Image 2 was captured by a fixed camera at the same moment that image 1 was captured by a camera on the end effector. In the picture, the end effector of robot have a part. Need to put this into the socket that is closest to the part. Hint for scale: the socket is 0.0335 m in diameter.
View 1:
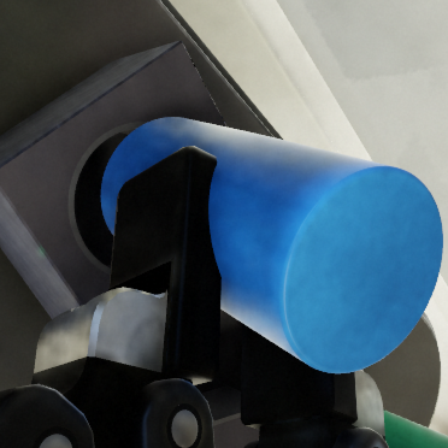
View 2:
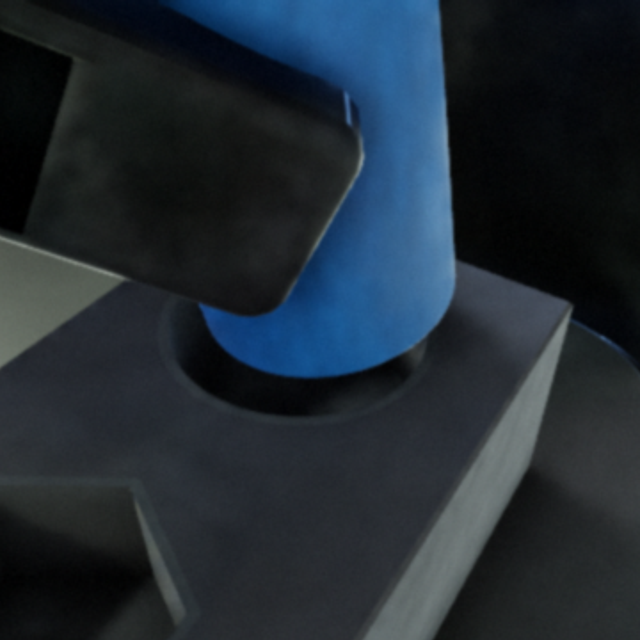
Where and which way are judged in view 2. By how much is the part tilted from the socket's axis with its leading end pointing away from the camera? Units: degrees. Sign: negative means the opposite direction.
3
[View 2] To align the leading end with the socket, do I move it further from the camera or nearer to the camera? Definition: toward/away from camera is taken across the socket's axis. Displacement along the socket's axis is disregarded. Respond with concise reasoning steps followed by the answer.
View 2: leading end at x=330, y=287, socket at x=301, y=323
View 1: leading end at x=166, y=187, socket at x=143, y=201
Let g be the gap along the axis, d the offset away from view 2's camera, and s the offset to the right in view 2
s ≈ 3.8 mm
In view 2 it looks 4.3 mm out along the axis: 0.76 g + 0.65 d - 0.02 s = 4.3
In view 1 it looks 4.6 mm out along the axis: 0.48 g - 0.84 d + 0.24 s = 4.6
Solving: g = 6.4 mm, d = -0.7 mm
Answer: further
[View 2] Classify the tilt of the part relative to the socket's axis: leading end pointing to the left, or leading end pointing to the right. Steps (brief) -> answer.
Leading end at x=330, y=287
30 mm back along its center line: x=274, y=56
If it were straight, that would be at x=332, y=47
The difference has a component of 57.5 px to the left
At about 10.33 px/mm, that's 57.5 / 10.33 = 5.6 mm
Its back end leans asin(5.6 / 30) = 11° that way, so its leading end points to the right
Answer: right
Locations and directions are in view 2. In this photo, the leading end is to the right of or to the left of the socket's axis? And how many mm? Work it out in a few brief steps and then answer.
Leading end at x=330, y=287, socket at x=301, y=323
Gap along the axis ≈ 6.4 mm
Pushed straight in, it lands at x=330, y=326
Its miss has a component of 29.5 px to the right
Scale that way ≈ 7.75 px/mm
Offset = 29.5 / 7.75 = 3.8 mm
Answer: 3.8 mm right
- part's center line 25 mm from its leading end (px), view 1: x=230, y=216
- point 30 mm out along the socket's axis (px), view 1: x=221, y=208
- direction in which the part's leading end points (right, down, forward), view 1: [-0.49, -0.24, 0.84]
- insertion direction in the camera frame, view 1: [-0.53, -0.05, 0.85]
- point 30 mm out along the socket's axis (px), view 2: x=294, y=104
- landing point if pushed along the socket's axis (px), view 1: x=151, y=186
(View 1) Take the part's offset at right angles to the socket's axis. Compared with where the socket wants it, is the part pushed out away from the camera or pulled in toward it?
Pushed out
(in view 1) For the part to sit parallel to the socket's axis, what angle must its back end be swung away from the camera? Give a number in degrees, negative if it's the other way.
1
